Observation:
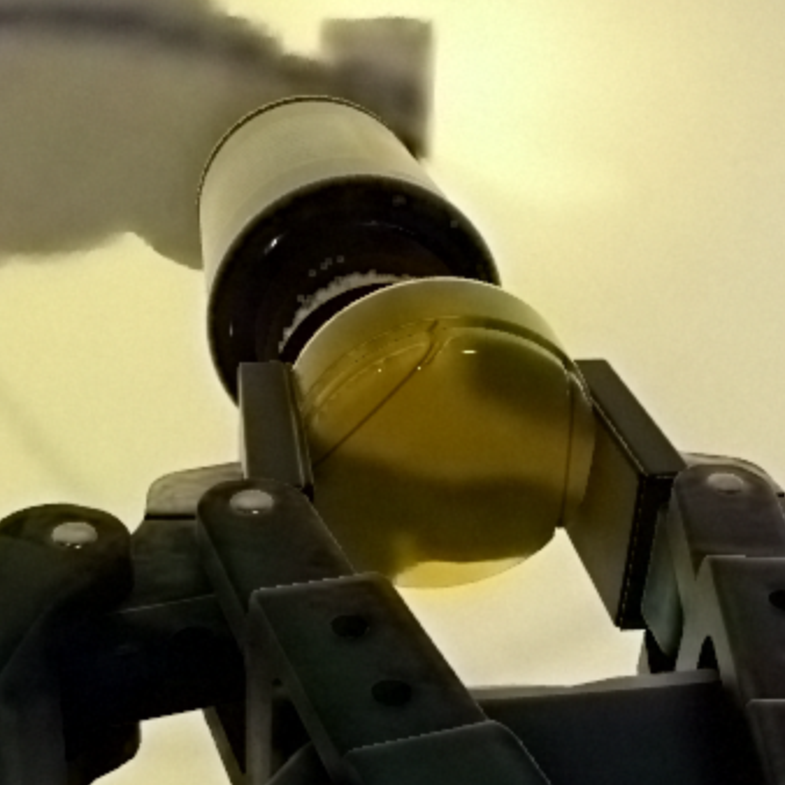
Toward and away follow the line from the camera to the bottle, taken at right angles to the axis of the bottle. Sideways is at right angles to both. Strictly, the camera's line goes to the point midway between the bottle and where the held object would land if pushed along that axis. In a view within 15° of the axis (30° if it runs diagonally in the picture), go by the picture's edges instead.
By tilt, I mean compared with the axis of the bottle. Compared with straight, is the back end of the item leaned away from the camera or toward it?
Away from the camera
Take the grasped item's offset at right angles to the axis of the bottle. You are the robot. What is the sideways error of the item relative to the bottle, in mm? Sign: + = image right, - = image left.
+4.8 mm
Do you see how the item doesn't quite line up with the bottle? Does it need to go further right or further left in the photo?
It needs to go further left.
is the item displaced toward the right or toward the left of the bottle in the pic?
toward the right
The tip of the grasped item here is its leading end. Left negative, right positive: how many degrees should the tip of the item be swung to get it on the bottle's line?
-3°
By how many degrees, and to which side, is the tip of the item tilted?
3° to the right
